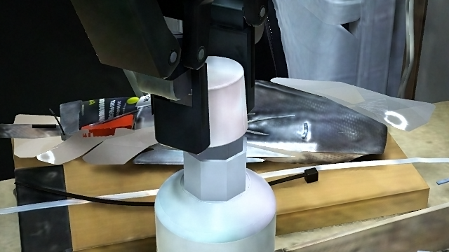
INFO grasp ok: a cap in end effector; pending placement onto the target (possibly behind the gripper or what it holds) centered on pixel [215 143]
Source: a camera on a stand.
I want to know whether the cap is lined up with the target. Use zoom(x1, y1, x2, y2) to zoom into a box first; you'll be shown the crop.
zoom(120, 60, 250, 190)
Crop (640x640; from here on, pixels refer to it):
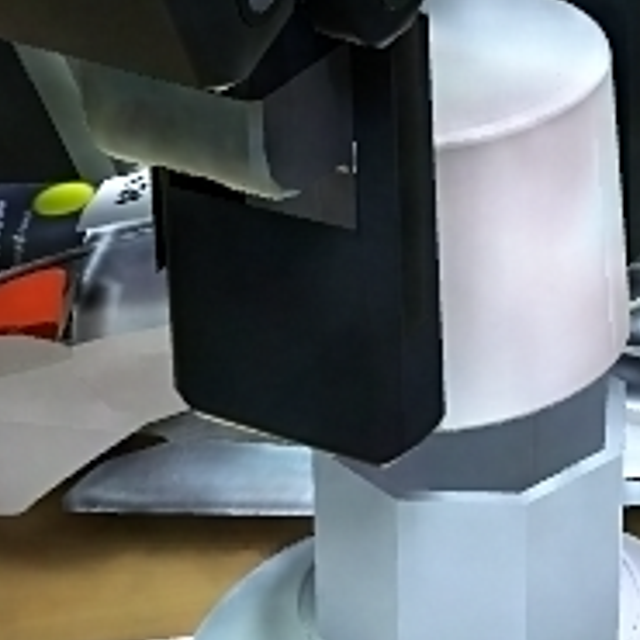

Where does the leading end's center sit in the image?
[434, 340]

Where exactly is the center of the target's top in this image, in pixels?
[469, 413]

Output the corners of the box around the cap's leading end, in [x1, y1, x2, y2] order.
[239, 252, 631, 435]

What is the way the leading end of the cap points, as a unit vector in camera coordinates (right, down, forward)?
[0.08, 0.89, 0.46]

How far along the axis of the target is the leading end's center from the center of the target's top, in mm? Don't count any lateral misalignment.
4 mm

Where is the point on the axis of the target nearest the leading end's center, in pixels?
[469, 368]

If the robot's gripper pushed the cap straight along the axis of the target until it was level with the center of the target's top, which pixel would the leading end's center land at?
[435, 385]

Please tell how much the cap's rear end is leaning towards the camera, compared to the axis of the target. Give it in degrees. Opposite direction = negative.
-6

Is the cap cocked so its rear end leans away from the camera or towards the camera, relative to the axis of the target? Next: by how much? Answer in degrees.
away, 6°

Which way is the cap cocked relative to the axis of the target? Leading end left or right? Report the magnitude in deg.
right, 4°

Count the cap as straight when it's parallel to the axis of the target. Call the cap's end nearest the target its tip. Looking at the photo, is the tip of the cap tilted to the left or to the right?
To the right.

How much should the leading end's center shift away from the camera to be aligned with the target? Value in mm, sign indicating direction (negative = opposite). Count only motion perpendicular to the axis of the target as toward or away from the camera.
-4

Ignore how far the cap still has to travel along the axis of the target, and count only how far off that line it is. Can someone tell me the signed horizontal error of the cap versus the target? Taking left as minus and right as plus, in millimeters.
-3 mm
